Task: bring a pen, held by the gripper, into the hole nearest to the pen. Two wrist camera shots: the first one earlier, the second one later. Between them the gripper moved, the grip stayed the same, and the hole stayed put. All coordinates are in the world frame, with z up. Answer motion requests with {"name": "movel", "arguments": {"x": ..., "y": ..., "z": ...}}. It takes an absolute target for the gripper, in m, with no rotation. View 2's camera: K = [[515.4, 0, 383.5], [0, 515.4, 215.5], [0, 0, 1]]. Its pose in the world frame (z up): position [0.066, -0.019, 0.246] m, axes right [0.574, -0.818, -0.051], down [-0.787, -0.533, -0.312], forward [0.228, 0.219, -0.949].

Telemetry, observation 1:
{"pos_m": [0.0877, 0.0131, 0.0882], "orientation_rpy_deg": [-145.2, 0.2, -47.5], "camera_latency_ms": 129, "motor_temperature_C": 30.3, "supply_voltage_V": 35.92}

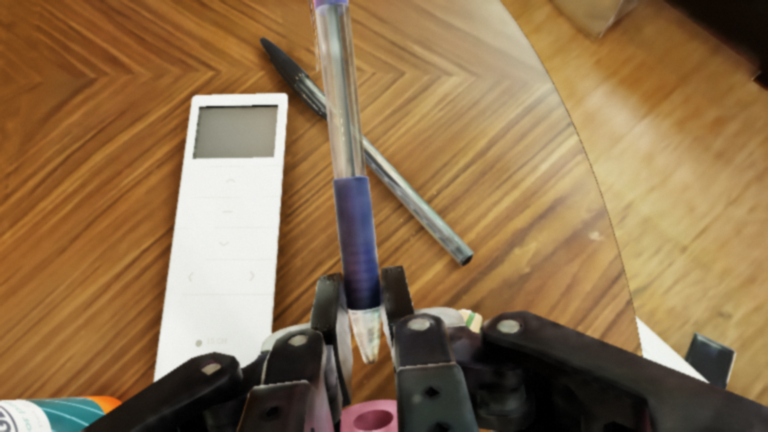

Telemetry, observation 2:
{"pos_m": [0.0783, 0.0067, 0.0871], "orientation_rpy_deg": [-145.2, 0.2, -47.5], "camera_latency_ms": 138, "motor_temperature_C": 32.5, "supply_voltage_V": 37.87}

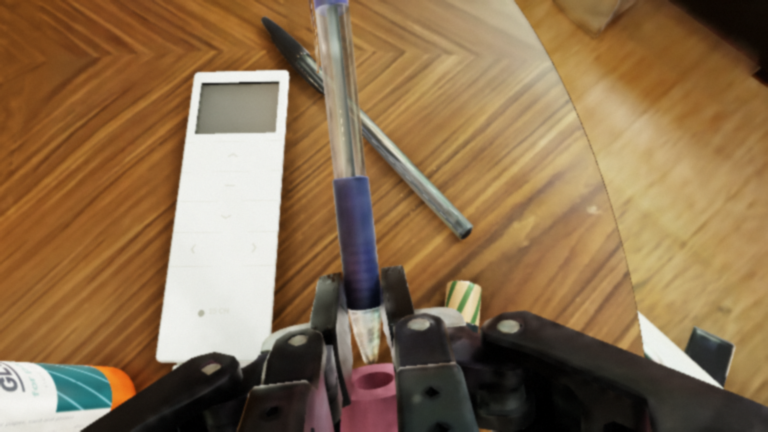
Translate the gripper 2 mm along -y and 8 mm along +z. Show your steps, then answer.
Now at [0.0783, 0.0067, 0.0871]
Move by [0.0000, -0.0020, 0.0080]
x: 0.0783 + 0.0000 = 0.0783
y: 0.0067 - 0.0020 = 0.0047
z: 0.0871 + 0.0080 = 0.0951
Final answer: {"name": "movel", "arguments": {"x": 0.0783, "y": 0.0047, "z": 0.0951}}

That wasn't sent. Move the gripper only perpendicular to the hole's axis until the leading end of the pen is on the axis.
{"name": "movel", "arguments": {"x": 0.0780, "y": 0.0061, "z": 0.0886}}

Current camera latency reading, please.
138 ms

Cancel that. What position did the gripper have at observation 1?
[0.0877, 0.0131, 0.0882]
